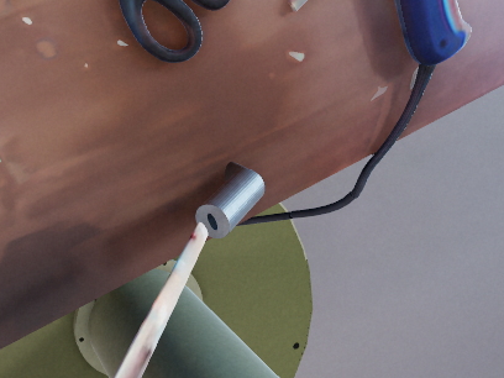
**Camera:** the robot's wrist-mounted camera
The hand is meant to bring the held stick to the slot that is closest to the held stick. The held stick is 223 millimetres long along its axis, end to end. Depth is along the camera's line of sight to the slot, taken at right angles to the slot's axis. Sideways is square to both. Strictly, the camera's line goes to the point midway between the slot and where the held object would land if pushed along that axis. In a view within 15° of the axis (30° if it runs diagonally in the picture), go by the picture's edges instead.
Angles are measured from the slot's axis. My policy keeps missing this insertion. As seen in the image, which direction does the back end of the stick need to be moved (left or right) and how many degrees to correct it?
Left, 9 degrees
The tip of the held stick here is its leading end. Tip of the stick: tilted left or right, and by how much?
Left by 9°
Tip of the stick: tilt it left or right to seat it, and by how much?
Right by 9°
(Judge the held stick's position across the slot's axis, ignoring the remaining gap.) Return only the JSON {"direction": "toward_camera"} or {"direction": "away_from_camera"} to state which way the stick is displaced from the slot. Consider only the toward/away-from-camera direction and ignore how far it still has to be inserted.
{"direction": "toward_camera"}
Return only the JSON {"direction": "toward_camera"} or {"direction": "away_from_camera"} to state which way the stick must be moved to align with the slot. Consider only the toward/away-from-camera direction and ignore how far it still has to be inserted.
{"direction": "away_from_camera"}
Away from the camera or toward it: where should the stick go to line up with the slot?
Away from it
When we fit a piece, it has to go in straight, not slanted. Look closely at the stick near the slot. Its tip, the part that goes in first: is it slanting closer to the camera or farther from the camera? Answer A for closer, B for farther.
B
